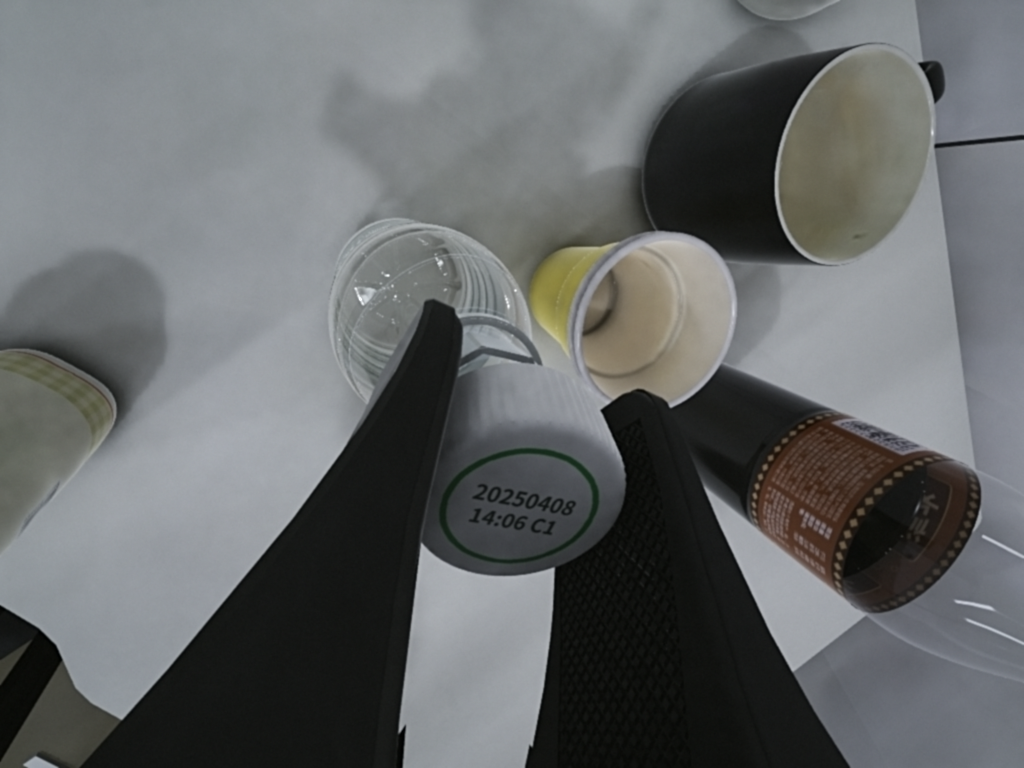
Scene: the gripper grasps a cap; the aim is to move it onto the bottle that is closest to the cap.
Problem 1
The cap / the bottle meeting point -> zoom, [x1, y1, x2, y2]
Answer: [250, 220, 590, 560]
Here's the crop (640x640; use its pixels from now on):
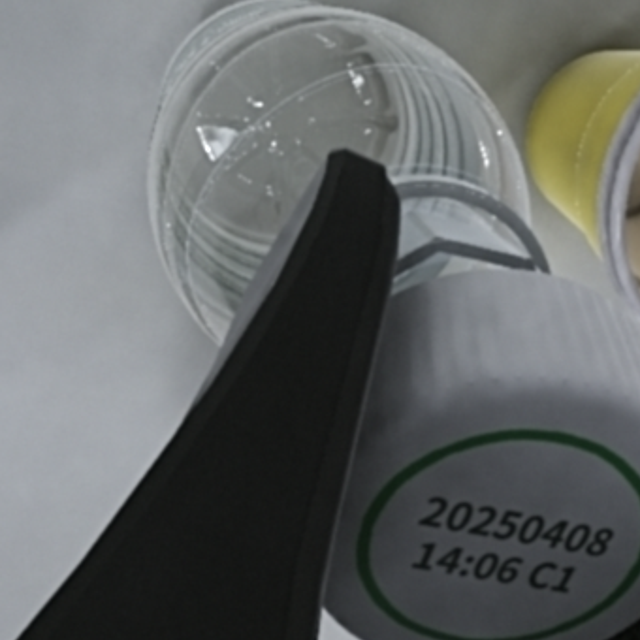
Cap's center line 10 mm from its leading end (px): (501, 505)
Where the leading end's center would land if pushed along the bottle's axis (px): (446, 364)
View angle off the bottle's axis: 27°
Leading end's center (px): (486, 422)
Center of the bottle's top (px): (452, 364)
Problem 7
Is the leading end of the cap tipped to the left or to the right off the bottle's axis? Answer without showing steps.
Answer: Right
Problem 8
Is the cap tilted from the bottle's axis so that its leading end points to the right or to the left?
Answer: Right
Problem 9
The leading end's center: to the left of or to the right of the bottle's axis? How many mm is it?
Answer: 0.7 mm left
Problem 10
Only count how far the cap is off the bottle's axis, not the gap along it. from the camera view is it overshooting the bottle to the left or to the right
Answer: to the left
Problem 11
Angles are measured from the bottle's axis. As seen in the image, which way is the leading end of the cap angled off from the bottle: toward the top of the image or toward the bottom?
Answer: top
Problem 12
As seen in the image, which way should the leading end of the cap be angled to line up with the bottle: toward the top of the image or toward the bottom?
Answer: bottom
